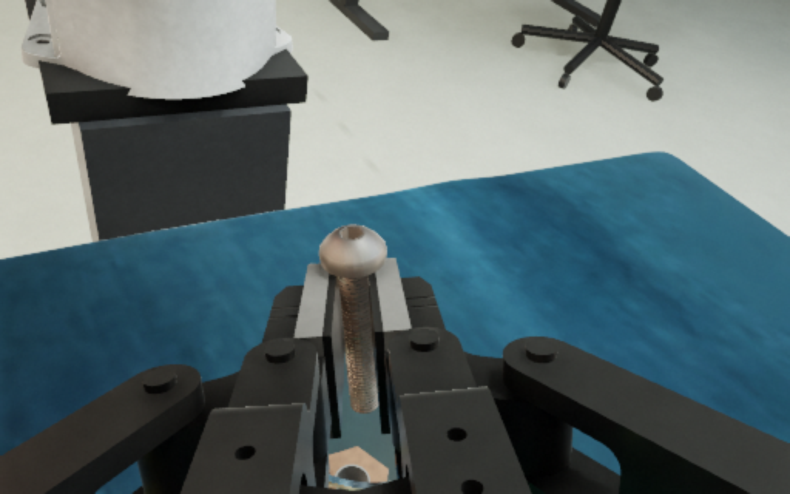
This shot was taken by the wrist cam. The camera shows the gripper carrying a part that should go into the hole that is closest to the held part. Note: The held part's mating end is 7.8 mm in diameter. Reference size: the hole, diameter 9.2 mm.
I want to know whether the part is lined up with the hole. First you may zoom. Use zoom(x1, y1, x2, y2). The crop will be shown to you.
zoom(190, 224, 460, 494)
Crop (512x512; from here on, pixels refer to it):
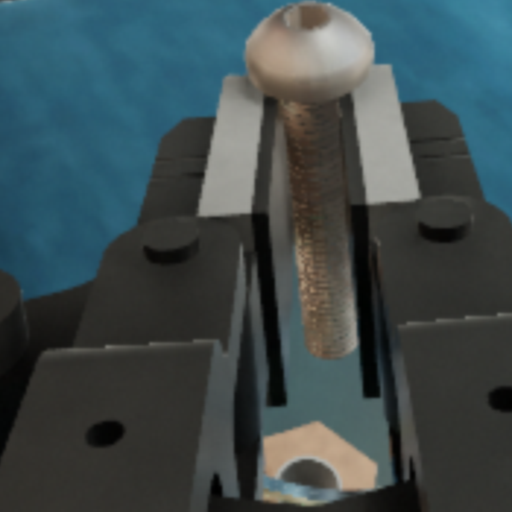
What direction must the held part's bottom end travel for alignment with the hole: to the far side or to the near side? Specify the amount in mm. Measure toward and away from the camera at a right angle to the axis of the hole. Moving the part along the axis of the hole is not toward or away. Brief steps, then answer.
Leading end at (332, 342), hole at (308, 486)
Gap along the axis ≈ 29.7 mm
Pushed straight in, it lands at (307, 458)
Its miss has a component of 27.6 px to the far side
Scale that way ≈ 5.96 px/mm
Offset = 27.6 / 5.96 = 4.6 mm
Answer: Near side, 4.6 mm
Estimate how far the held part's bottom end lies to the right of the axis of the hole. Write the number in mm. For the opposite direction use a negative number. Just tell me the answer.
-1.1
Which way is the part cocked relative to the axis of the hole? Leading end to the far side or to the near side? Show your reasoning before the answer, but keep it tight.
If it were straight, the part would be seen about 37° from end-on
It's seen about 41° from end-on
Its top leans 41 - 37 = 4° to the far side, so its leading end points to the near side
Answer: Near side
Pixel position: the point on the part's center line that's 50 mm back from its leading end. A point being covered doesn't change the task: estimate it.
(309, 50)
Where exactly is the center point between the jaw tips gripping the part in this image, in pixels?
(314, 167)
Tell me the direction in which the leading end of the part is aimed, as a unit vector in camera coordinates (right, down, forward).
[0.03, 0.82, 0.58]
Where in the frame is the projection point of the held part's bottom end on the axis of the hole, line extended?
(334, 371)
